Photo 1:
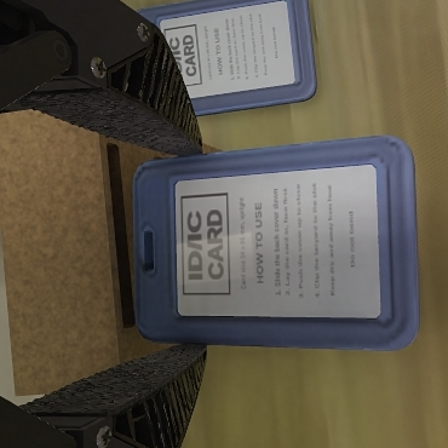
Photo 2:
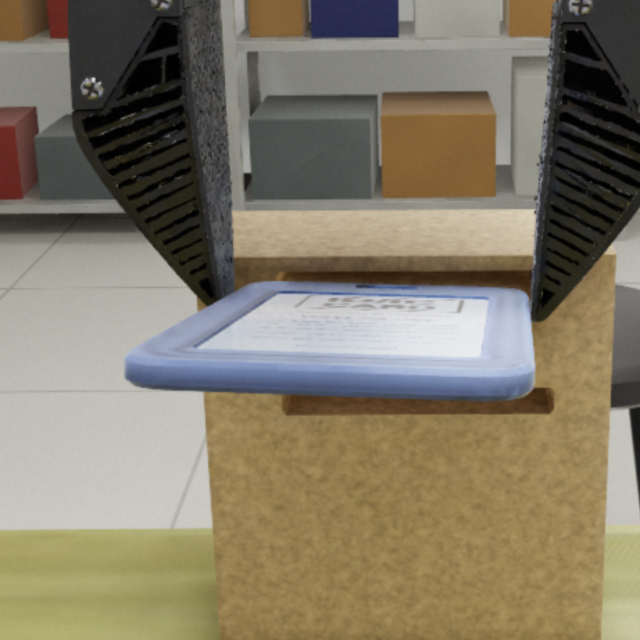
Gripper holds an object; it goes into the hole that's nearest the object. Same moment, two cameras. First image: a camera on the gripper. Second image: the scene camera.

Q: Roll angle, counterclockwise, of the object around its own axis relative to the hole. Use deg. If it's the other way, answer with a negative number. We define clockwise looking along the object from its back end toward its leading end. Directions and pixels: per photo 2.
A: -1
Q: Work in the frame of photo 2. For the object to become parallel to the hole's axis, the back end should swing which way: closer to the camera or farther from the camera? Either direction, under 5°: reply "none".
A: Farther
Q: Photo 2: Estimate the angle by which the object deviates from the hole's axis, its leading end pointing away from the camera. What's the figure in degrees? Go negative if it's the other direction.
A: 12
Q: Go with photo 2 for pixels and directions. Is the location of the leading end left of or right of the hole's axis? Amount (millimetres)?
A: Left, 6.7 mm
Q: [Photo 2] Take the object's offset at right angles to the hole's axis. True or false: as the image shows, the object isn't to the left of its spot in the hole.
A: False
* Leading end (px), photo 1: [137, 251]
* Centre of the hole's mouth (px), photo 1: [121, 235]
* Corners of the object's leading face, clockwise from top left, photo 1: [130, 171], [140, 173], [143, 329], [133, 331]
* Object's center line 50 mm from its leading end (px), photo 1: [250, 247]
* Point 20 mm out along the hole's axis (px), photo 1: [170, 229]
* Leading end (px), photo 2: [389, 293]
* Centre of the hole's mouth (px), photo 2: [416, 285]
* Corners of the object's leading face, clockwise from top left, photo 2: [269, 280], [510, 287], [510, 307], [269, 300]
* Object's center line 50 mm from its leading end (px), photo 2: [365, 324]
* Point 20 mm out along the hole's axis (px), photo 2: [415, 312]
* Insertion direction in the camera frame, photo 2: [0.00, -0.30, 0.95]
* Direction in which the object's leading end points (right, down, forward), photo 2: [0.07, -0.09, 0.99]
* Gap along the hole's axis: 5.8 mm
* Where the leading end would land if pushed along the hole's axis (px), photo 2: [390, 285]
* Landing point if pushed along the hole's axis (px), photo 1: [122, 252]
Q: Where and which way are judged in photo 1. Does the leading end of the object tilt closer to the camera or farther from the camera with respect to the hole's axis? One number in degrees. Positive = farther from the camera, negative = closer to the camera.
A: 12
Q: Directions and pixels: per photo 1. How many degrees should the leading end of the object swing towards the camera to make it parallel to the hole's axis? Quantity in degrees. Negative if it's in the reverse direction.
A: 12
